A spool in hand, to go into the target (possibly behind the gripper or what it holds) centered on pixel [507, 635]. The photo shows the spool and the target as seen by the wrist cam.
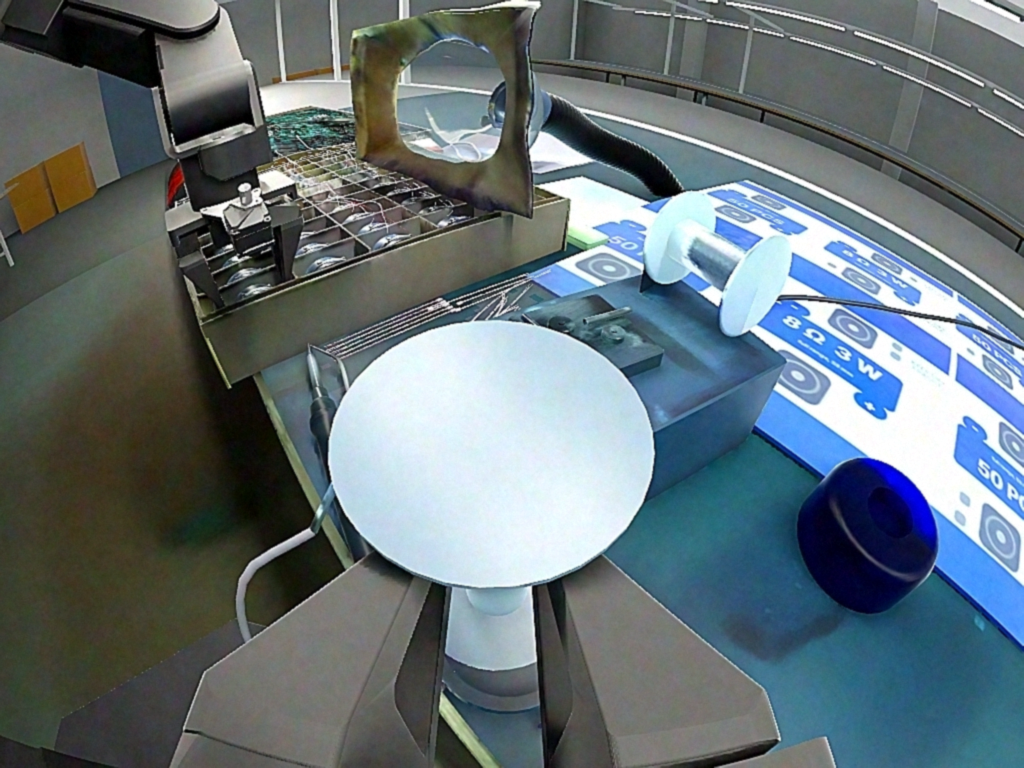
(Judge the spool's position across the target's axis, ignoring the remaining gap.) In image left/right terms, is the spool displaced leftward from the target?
Yes
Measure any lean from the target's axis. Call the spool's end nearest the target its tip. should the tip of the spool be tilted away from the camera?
no
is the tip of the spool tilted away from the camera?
yes
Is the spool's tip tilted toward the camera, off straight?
No.
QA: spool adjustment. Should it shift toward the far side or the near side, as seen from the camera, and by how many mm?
Far side, 7 mm
